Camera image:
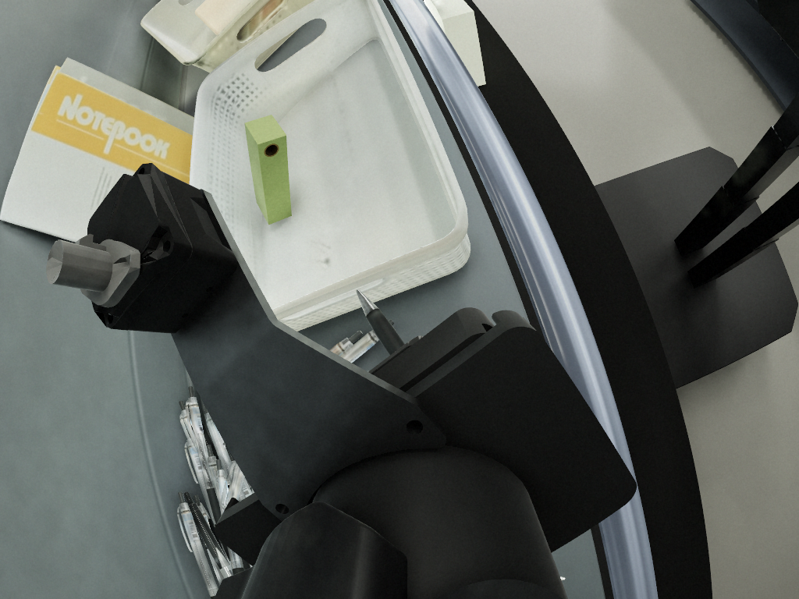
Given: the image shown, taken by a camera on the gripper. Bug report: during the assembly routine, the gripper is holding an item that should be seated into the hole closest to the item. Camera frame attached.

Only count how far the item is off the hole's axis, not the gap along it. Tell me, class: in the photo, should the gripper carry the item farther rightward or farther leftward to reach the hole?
It should carry it farther rightward.
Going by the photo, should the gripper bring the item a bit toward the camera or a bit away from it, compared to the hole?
A bit away from the camera, 1.9 mm.
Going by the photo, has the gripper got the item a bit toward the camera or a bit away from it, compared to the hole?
A bit toward the camera, 1.9 mm.
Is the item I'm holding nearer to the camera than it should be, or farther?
It's nearer than it should be.
